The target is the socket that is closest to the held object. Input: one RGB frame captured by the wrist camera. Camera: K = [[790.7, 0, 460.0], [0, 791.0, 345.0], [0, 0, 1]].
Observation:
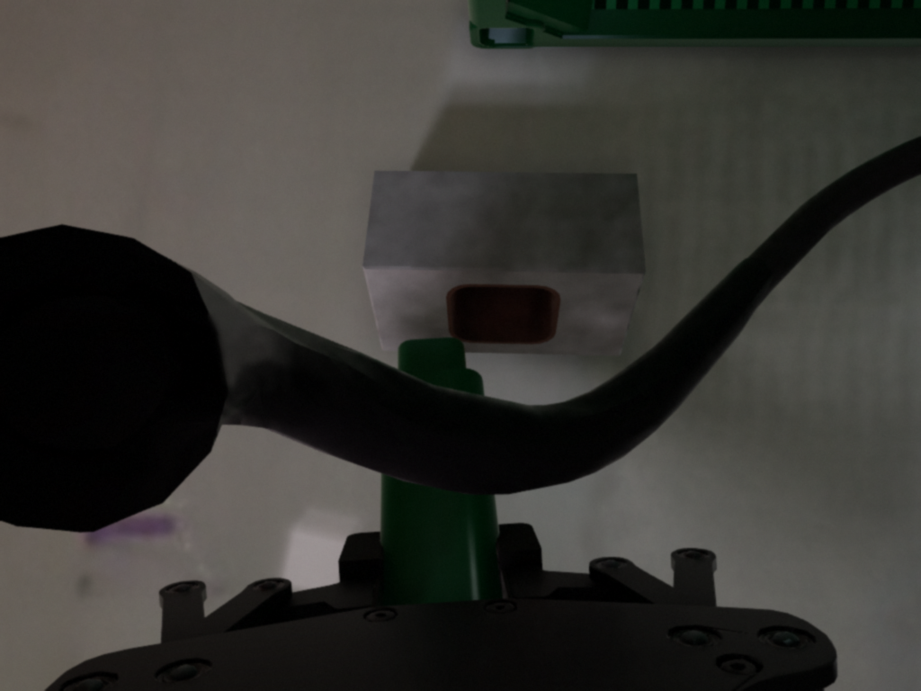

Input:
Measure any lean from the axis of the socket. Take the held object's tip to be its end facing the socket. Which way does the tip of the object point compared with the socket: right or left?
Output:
Left
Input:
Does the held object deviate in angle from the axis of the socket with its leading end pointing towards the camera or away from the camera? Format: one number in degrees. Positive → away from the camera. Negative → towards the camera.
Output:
15
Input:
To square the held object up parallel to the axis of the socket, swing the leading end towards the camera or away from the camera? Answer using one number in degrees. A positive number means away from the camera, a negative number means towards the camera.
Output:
-15
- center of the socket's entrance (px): (502, 315)
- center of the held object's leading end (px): (431, 359)
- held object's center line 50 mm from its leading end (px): (440, 538)
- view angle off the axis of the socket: 58 deg
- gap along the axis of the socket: 13.6 mm
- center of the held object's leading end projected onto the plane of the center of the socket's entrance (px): (434, 313)
